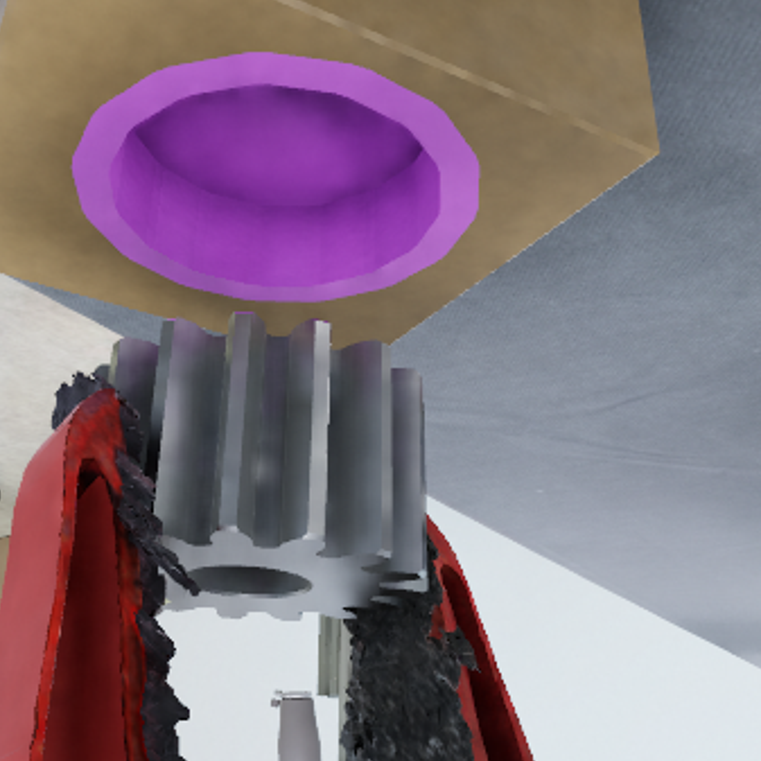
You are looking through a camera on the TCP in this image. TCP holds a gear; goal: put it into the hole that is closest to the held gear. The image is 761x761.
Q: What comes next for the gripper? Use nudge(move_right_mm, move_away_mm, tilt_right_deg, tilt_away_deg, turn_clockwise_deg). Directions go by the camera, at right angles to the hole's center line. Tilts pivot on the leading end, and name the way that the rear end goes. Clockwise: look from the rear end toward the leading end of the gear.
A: nudge(0.3, -7.1, 0, 1, 0)
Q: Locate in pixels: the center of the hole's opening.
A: (274, 201)
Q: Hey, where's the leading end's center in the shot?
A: (259, 392)
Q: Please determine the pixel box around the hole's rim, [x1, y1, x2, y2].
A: [110, 85, 440, 286]
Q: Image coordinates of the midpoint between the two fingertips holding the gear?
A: (241, 471)
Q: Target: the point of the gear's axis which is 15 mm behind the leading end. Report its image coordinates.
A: (252, 502)
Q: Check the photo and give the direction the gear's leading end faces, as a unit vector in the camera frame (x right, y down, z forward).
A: [0.06, -0.90, 0.43]
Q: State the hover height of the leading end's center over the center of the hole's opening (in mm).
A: 25 mm
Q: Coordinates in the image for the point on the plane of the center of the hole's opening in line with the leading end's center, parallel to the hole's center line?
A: (270, 231)
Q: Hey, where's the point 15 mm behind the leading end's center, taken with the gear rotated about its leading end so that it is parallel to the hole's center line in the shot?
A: (251, 503)
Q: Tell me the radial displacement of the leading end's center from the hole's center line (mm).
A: 7 mm
